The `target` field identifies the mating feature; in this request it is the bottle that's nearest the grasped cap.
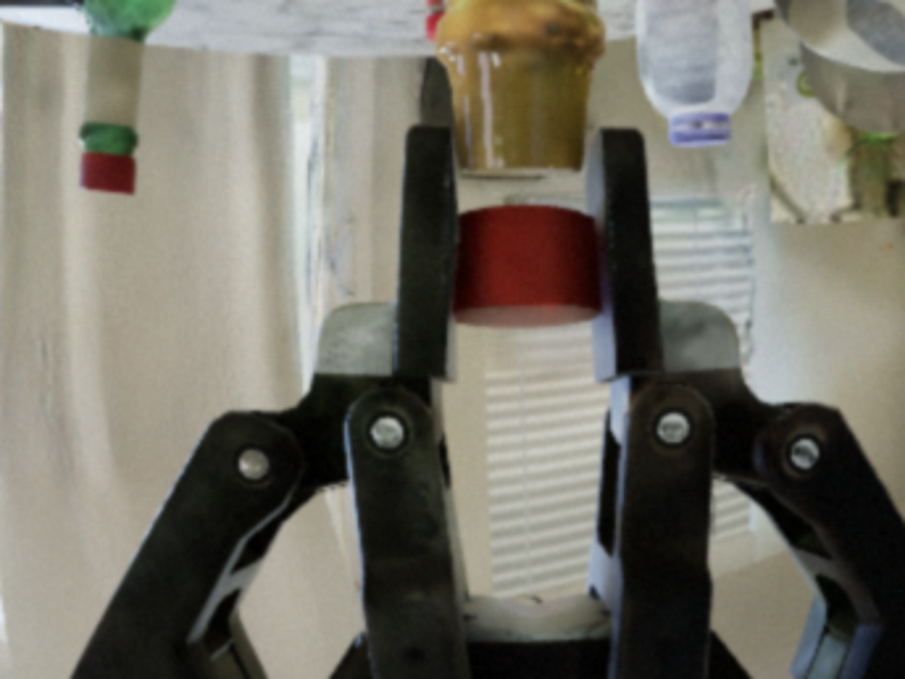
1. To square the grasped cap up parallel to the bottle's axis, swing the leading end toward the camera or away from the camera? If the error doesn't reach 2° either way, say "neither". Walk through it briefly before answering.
If it were straight, the grasped cap would be seen about 89° from end-on
It's seen about 74° from end-on
Its back end leans 89 - 74 = 15° toward the camera, so its leading end points away from the camera
So: toward
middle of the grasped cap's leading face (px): (521, 226)
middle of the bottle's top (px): (521, 172)
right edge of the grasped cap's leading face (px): (597, 224)
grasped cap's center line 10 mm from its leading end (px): (522, 288)
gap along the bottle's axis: 8.0 mm
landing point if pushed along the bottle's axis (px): (520, 175)
